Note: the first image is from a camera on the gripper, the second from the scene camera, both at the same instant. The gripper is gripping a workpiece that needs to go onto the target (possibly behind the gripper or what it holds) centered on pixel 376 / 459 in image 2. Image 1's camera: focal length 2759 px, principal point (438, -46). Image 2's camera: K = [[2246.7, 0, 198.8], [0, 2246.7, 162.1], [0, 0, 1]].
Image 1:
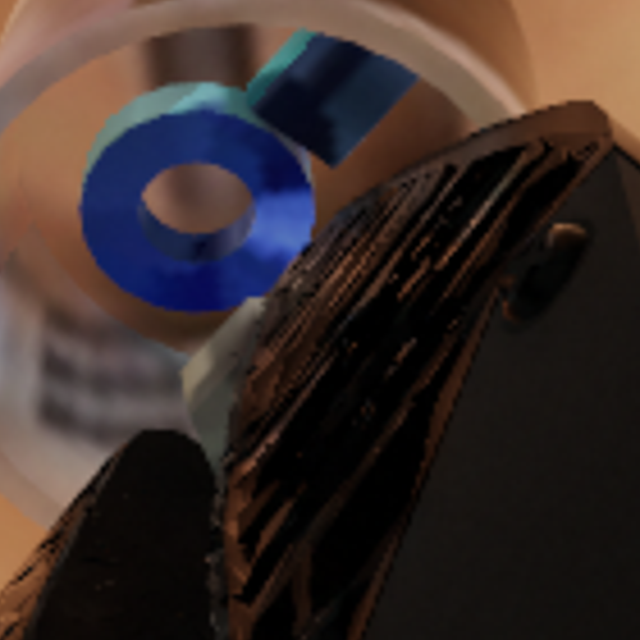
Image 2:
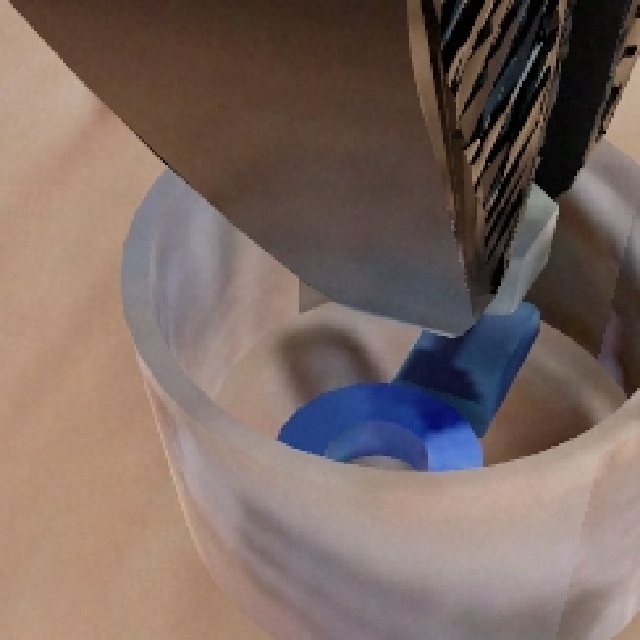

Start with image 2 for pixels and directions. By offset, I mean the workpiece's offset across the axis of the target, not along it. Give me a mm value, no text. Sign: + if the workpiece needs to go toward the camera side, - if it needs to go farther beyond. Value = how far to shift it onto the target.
1.2

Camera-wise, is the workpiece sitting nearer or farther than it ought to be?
farther

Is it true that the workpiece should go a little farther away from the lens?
No

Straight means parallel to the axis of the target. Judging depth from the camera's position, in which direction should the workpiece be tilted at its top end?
Toward the camera's position

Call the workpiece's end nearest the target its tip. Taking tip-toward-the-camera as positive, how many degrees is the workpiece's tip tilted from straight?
3 degrees

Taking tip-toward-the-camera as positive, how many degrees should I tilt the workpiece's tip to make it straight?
-3 degrees

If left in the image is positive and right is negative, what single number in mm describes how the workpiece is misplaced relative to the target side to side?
-5.4 mm

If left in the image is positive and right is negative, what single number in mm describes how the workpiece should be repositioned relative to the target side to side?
+5.4 mm

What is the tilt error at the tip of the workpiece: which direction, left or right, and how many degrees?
Left, 6°

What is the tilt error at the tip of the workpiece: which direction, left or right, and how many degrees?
Left, 6°
